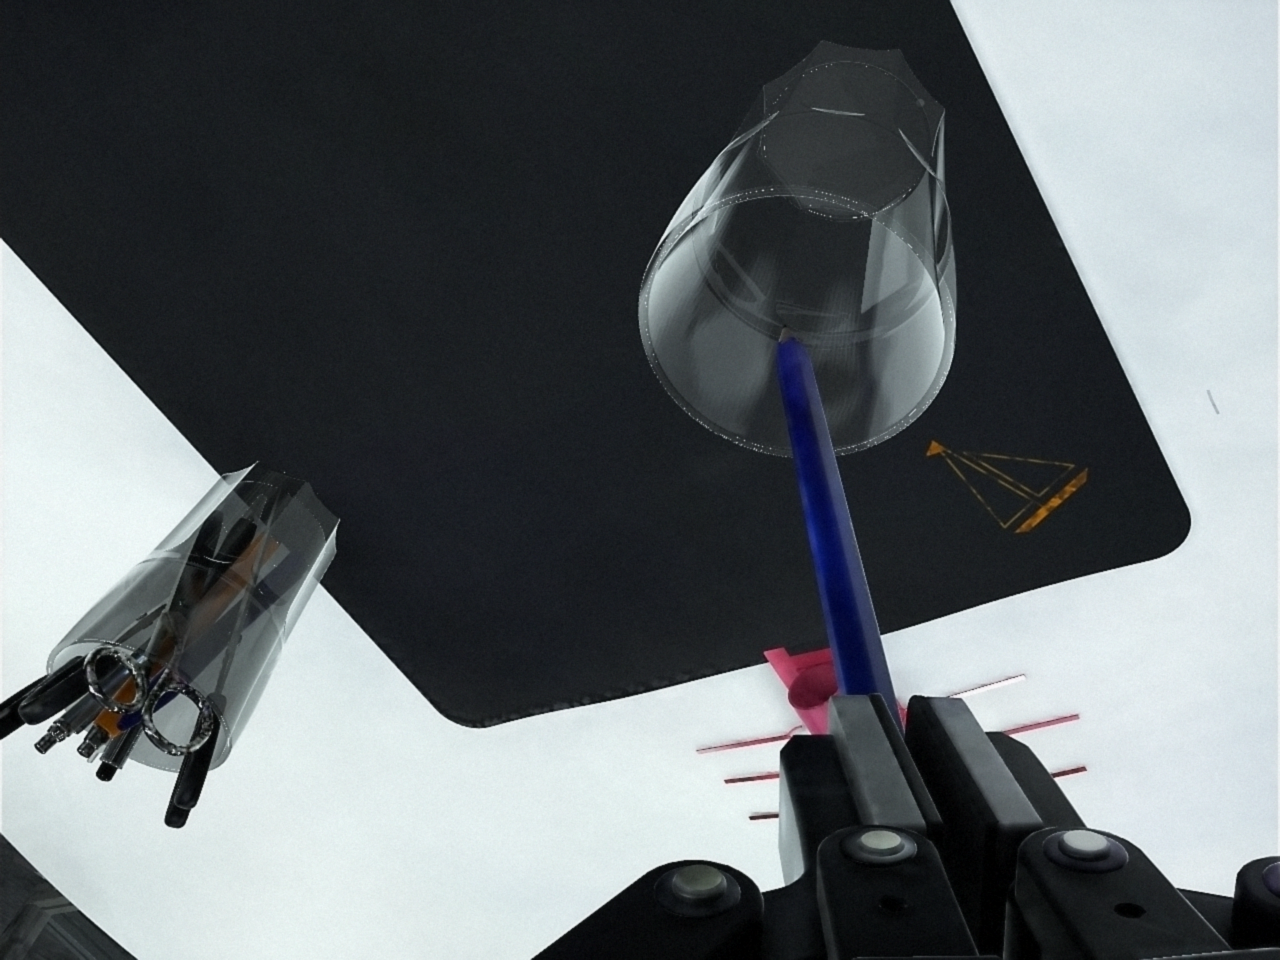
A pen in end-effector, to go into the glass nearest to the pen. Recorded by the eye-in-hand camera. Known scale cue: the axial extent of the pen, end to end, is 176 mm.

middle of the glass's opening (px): [791, 333]
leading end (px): [784, 325]
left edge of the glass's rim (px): [648, 294]
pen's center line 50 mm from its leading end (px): [805, 419]
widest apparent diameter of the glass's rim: 299 px
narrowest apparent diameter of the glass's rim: 251 px
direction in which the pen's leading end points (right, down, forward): [0.01, -0.50, 0.87]
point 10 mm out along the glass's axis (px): [785, 356]
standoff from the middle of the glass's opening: 4 mm
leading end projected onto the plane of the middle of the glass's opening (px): [787, 316]
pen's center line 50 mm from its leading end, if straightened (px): [748, 451]

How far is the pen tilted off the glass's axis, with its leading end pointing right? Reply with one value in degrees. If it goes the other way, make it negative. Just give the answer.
-11

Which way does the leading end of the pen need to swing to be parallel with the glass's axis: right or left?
right

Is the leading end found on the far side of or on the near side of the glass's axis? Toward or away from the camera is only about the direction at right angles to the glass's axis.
near side

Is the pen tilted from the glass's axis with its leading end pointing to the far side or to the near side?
far side

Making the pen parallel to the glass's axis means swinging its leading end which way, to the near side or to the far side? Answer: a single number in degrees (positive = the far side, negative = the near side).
-12
